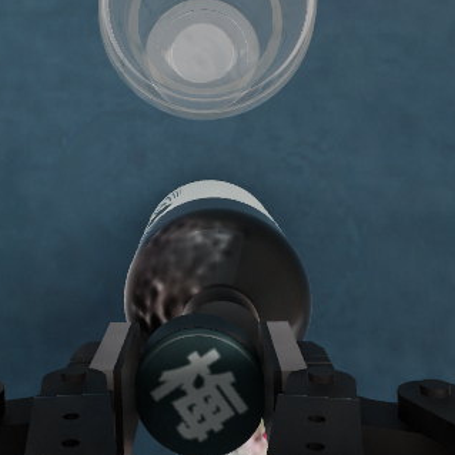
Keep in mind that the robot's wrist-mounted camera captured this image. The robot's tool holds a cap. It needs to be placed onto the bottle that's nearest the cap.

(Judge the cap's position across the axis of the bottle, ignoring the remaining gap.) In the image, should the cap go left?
No

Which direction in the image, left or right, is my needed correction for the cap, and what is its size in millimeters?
Right, 6.2 mm

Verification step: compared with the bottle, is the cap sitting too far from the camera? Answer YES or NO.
NO
